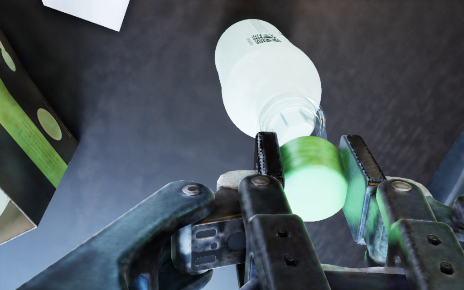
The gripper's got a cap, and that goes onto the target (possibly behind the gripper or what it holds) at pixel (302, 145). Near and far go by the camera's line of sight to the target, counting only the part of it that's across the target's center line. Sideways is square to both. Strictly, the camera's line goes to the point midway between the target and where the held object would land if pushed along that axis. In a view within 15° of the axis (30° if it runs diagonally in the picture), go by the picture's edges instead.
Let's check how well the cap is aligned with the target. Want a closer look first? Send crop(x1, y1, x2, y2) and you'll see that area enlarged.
crop(260, 110, 390, 240)
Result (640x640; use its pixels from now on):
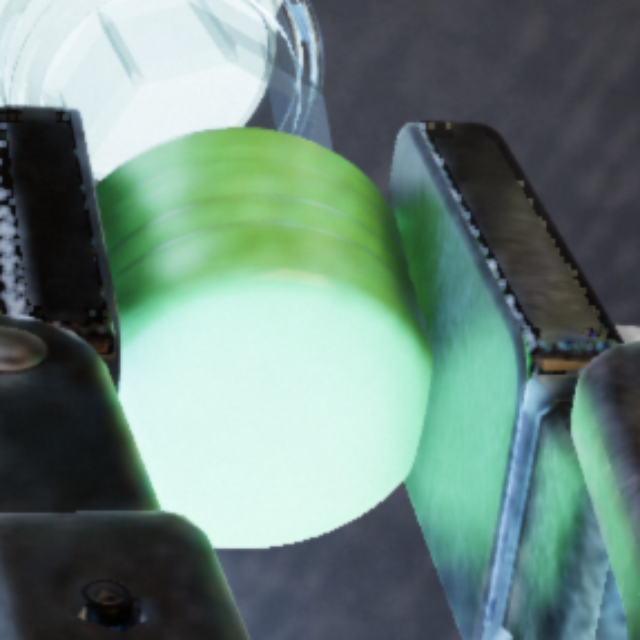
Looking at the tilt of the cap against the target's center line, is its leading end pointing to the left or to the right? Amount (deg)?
Right, 10°
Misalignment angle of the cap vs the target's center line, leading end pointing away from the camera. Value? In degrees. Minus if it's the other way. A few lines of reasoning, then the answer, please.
Leading end at (225, 265)
10 mm back along its center line: (241, 349)
If it were straight, that would be at (257, 325)
The difference has a component of 15.1 px further from the camera
At about 12.57 px/mm, that's 15.1 / 12.57 = 1.2 mm
Its tail end leans asin(1.2 / 10) = 7° that way, so its leading end points nearer to the camera
So: -7
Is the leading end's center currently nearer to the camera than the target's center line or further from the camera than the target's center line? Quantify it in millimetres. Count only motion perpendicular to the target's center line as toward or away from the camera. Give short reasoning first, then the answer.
Leading end at (225, 265), target at (206, 173)
Gap along the axis ≈ 3.2 mm
Pushed straight on, it lands at (216, 248)
Its miss has a component of 70.3 px further from the camera
Scale that way ≈ 12.09 px/mm
Offset = 70.3 / 12.09 = 5.8 mm
So: Further, 5.8 mm
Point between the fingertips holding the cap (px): (226, 235)
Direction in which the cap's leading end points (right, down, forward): [0.02, -0.55, 0.83]
